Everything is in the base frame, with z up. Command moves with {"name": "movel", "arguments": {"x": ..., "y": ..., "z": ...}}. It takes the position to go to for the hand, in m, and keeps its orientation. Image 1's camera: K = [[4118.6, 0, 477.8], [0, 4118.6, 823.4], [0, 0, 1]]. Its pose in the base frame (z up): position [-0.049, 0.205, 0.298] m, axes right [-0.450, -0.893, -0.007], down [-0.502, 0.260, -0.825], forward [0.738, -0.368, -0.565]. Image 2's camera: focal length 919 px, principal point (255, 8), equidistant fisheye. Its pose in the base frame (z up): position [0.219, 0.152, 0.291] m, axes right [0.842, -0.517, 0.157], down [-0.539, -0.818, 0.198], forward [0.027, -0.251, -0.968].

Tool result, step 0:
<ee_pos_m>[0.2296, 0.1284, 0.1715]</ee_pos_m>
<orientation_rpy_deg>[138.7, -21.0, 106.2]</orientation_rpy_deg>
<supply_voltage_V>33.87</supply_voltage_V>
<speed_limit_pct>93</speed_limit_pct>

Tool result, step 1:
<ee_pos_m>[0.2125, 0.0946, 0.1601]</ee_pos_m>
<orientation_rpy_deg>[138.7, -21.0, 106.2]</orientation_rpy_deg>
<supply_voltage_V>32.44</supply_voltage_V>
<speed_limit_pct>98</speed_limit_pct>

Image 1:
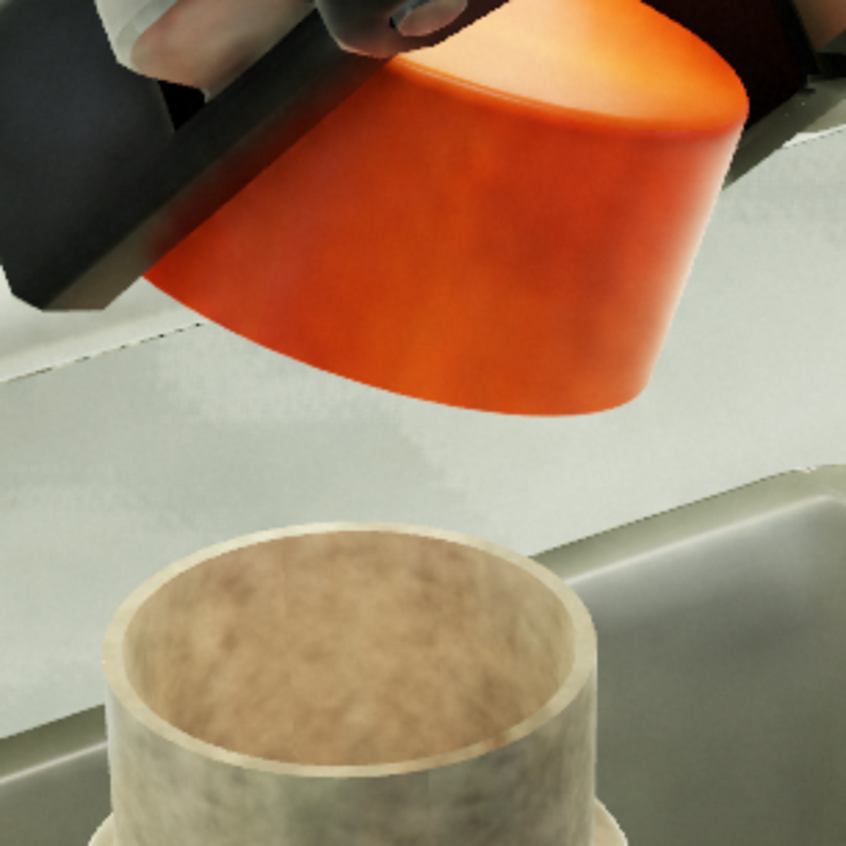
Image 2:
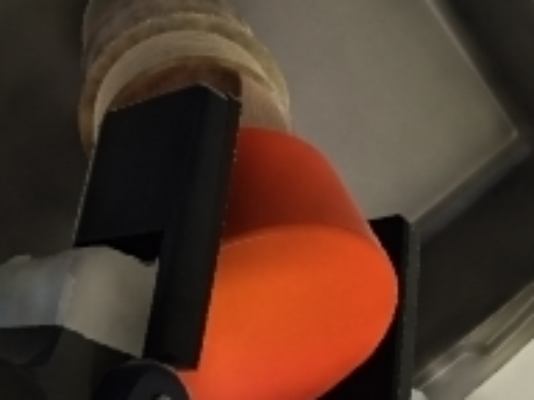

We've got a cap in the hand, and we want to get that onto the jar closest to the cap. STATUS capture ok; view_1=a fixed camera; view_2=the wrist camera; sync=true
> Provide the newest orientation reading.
[138.7, -21.0, 106.2]
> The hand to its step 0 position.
{"name": "movel", "arguments": {"x": 0.2296, "y": 0.1284, "z": 0.1715}}
